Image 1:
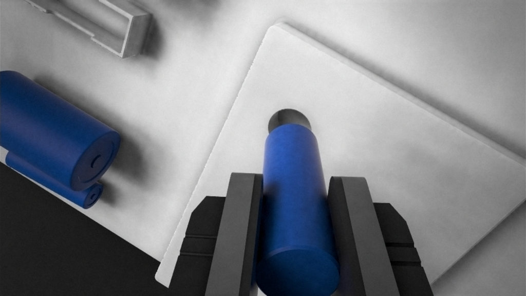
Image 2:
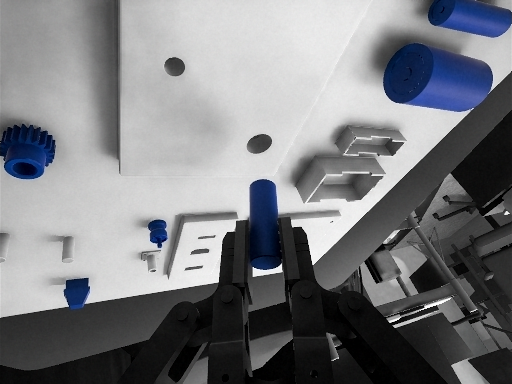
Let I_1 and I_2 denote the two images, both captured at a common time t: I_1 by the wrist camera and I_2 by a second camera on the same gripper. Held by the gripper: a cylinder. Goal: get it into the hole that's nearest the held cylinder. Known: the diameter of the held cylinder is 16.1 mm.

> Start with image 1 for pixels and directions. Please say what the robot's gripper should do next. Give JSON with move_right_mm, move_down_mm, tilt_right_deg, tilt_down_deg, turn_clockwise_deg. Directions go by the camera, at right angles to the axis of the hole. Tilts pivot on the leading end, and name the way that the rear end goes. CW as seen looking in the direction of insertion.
{"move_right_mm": -7.1, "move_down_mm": 6.2, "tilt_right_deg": -15, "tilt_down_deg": -5, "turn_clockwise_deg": 0}
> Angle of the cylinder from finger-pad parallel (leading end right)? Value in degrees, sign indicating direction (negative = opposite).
-1
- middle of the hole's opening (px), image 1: [289, 130]
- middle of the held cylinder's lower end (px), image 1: [291, 147]
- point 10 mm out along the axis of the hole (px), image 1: [282, 140]
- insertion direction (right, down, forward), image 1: [0.30, -0.40, 0.87]
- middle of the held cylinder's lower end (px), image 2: [262, 187]
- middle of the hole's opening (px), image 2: [259, 144]
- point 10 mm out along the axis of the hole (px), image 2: [264, 155]
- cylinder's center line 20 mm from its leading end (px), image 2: [263, 214]
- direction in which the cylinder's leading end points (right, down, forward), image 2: [-0.02, -0.78, 0.63]
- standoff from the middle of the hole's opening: 28.2 mm
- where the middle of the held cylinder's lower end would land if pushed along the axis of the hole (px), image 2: [249, 153]
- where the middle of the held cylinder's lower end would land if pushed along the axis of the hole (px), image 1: [308, 116]
